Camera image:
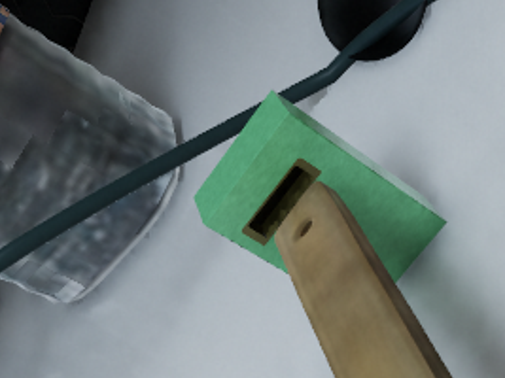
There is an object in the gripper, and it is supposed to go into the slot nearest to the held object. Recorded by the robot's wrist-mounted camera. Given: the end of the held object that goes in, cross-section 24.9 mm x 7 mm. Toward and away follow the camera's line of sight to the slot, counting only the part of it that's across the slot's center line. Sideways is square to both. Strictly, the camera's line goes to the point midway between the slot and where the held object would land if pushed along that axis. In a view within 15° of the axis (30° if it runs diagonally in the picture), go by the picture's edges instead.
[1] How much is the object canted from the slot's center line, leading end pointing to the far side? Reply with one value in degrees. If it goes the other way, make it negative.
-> 7
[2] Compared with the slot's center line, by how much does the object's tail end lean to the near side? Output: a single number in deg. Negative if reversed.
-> 7
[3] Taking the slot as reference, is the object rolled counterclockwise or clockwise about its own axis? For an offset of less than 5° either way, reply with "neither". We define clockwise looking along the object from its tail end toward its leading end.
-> neither
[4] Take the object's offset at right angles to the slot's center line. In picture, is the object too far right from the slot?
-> Yes
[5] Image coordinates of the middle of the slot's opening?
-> [280, 202]
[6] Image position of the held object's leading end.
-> [301, 210]
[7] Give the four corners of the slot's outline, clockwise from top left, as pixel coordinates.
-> [294, 164], [314, 177], [267, 238], [247, 226]
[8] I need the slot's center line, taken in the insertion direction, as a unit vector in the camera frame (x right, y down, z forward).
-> [-0.23, -0.49, 0.84]
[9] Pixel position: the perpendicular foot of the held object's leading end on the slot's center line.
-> [287, 213]
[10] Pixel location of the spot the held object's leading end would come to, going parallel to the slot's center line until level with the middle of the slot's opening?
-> [294, 199]
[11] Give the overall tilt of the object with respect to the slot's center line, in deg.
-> 8°
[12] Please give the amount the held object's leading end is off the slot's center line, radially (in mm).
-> 4.8 mm
